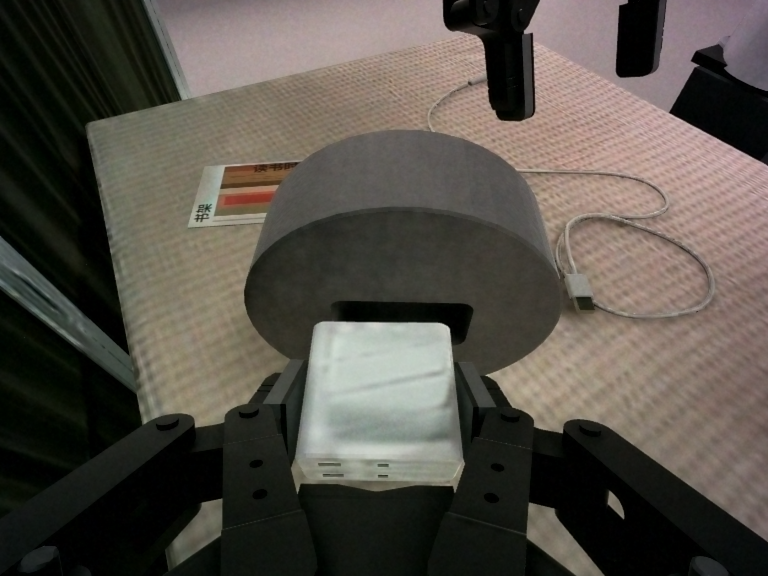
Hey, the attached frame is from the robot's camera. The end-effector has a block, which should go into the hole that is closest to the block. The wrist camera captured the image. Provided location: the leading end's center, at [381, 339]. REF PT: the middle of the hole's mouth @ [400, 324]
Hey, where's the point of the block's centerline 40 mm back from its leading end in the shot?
[379, 440]
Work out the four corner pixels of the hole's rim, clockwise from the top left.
[328, 300], [475, 303], [463, 345], [336, 342]
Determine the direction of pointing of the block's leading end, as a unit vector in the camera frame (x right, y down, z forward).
[0.01, -0.78, 0.63]
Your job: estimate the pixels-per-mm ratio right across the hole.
2.4
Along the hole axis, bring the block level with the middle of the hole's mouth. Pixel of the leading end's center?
[382, 320]
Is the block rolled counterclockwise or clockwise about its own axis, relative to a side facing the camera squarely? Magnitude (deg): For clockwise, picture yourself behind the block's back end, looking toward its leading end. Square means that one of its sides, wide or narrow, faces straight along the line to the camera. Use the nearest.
Counterclockwise, 1 deg
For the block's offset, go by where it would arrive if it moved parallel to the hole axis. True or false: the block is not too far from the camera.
True
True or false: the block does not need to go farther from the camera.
False
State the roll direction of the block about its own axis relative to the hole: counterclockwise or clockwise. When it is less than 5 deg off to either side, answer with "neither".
neither
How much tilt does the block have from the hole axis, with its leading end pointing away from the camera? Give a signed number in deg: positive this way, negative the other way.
1
